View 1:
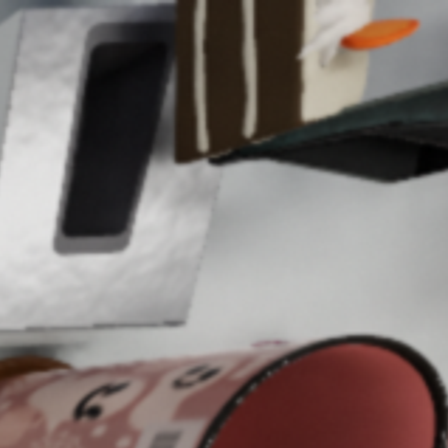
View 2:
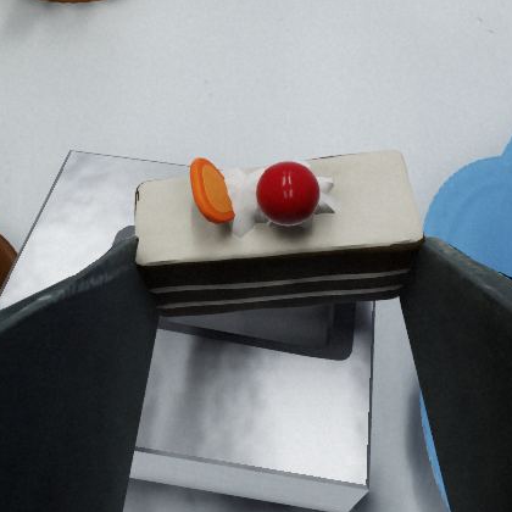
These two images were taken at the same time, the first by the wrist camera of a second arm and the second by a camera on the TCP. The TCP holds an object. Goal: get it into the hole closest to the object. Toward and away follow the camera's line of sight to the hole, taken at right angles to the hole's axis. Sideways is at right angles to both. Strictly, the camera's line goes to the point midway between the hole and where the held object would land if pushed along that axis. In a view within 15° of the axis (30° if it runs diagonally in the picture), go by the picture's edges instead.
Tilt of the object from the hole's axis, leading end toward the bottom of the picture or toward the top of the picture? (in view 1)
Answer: Up

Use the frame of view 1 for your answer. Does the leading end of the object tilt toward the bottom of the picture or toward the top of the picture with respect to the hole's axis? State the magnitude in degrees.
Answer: Up, 1.9°

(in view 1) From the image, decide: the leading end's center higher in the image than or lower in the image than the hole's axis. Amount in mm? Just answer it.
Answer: Higher, 13 mm

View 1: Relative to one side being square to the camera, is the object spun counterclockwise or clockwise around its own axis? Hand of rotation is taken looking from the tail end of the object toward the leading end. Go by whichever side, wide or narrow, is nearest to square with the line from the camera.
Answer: Clockwise

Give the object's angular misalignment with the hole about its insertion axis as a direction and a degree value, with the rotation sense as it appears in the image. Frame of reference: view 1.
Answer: anticlockwise 14.1 deg

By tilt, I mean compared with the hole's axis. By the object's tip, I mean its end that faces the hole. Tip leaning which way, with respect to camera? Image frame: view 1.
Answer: Toward the camera.

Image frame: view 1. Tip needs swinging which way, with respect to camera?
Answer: Away from the camera.

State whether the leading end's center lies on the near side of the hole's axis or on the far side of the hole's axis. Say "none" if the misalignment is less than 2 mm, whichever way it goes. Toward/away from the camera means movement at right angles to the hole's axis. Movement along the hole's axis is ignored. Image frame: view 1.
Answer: Far side
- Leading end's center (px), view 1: (201, 62)
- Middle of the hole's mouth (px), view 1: (112, 142)
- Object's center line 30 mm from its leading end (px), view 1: (320, 8)
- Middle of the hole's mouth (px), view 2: (228, 285)
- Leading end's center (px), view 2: (275, 265)
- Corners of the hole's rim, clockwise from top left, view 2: (138, 228), (338, 257), (331, 349), (107, 315)
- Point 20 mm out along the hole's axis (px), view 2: (224, 256)
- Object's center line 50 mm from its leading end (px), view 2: (276, 171)
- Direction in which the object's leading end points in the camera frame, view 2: [-0.01, 0.59, 0.81]
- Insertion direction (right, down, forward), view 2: [-0.03, 0.64, 0.76]
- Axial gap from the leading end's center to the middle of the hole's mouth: 25 mm
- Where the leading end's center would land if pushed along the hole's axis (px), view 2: (274, 302)
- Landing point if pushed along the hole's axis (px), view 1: (128, 97)
